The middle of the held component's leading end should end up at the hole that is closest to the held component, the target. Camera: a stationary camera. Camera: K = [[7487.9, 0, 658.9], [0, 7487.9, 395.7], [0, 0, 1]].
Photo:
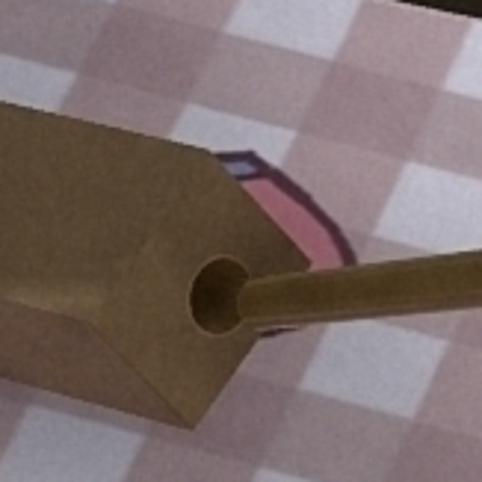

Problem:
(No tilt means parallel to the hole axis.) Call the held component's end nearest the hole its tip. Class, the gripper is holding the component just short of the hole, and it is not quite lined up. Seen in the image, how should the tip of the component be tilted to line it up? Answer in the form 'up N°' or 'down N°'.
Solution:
up 13°
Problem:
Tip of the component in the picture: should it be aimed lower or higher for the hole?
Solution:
higher
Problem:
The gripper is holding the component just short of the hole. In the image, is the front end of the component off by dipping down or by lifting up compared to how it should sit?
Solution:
down
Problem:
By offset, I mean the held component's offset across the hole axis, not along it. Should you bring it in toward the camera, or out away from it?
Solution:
In toward the camera
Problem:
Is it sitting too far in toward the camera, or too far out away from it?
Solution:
Too far out away from it
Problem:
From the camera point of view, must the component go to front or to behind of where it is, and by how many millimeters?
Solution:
To front, 1.8 mm
